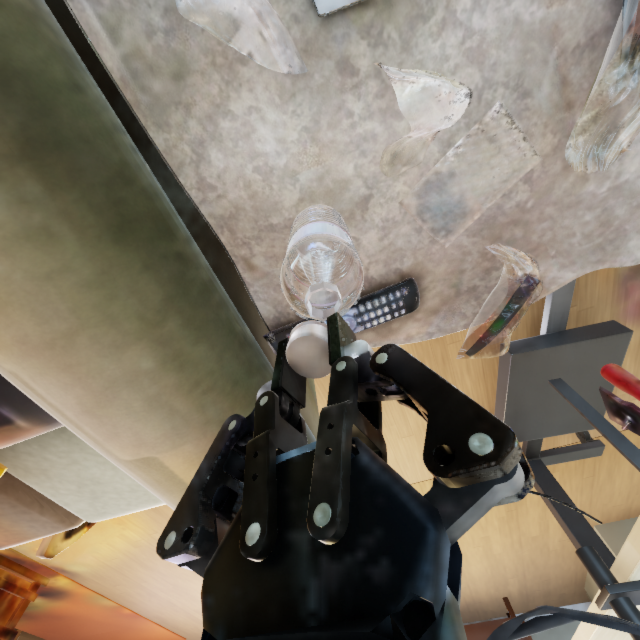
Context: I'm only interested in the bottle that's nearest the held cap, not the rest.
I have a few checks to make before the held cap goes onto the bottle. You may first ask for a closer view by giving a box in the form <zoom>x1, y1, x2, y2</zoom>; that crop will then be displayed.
<zoom>230, 260, 370, 400</zoom>
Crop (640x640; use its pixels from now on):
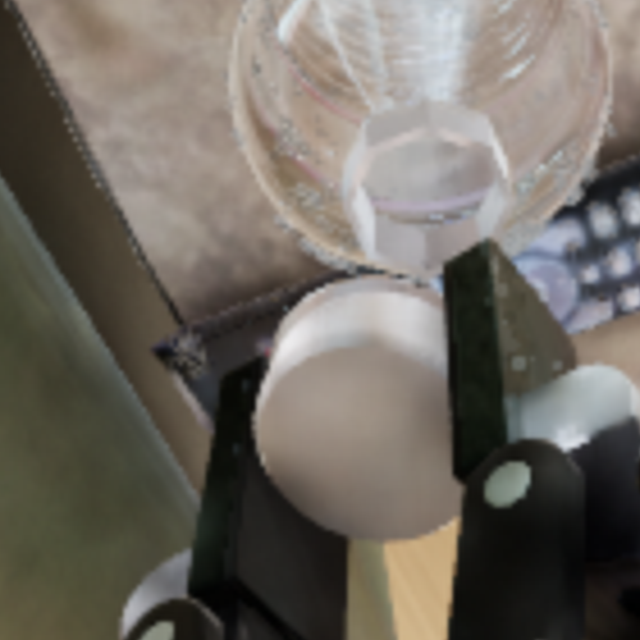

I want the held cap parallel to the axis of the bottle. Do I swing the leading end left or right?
Left

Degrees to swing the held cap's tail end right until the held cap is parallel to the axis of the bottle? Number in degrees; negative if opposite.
+12

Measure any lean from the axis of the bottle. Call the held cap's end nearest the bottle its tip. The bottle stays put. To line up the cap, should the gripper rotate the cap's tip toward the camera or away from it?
Rotate the tip 5° toward the camera.

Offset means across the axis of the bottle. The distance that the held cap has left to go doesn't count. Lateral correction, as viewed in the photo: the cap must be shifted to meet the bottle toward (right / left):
Right

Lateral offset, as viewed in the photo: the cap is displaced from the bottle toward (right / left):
Left

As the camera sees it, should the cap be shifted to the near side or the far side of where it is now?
the near side

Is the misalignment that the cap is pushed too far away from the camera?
Yes

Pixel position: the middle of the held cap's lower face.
(388, 385)

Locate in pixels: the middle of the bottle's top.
(429, 203)

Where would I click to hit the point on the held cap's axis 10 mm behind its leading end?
(370, 428)

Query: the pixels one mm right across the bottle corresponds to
7.0

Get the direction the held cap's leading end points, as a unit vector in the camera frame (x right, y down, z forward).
[0.19, -0.43, 0.88]

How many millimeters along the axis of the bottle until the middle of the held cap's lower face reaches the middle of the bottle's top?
36.0 mm

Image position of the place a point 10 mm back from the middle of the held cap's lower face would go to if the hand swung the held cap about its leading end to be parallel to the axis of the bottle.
(389, 434)

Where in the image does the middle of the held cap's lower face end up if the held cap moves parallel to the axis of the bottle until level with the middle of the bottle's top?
(384, 243)
